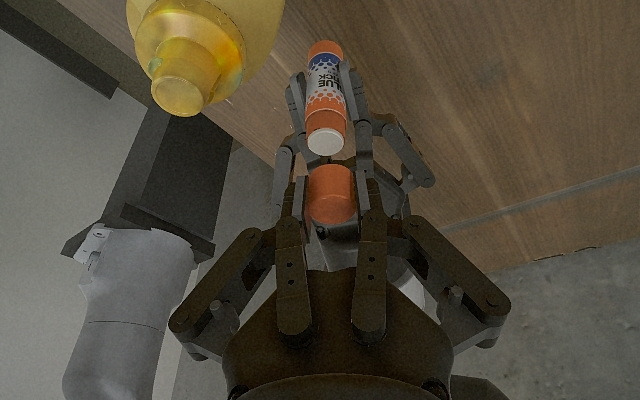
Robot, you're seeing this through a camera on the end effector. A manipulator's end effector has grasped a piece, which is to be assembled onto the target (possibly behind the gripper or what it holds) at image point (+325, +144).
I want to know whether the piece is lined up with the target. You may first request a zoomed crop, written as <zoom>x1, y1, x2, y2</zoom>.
<zoom>280, 110, 420, 250</zoom>
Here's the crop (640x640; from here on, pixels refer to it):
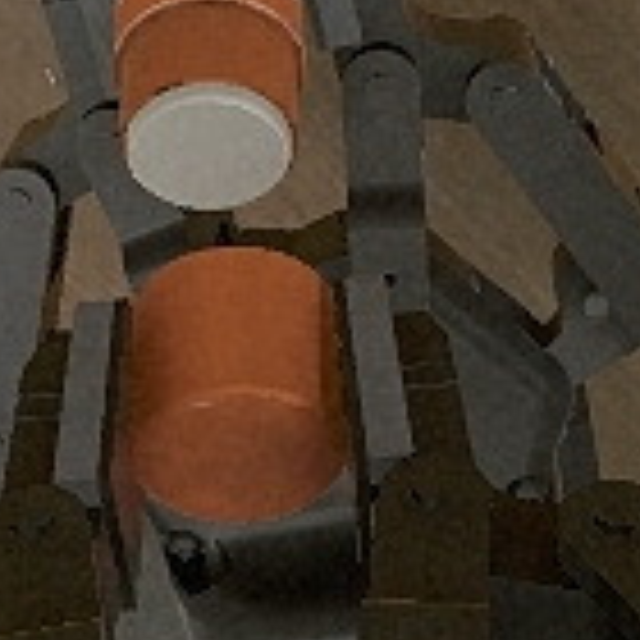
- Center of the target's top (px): [209, 158]
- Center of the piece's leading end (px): [234, 318]
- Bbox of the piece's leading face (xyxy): [131, 245, 336, 384]
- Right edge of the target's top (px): [293, 156]
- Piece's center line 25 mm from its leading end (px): [239, 467]
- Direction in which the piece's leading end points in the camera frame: [0.00, -0.78, 0.63]
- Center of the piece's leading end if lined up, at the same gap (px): [211, 278]
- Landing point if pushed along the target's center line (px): [231, 199]
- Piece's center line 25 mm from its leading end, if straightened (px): [238, 475]
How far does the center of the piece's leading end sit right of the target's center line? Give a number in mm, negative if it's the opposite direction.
2.9
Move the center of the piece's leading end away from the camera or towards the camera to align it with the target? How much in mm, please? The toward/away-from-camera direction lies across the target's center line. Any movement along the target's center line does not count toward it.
Towards, 8.3 mm
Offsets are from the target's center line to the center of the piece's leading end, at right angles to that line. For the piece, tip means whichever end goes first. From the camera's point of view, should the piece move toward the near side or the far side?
Toward the near side.
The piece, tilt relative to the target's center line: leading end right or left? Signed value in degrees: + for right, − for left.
0
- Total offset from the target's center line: 8.8 mm
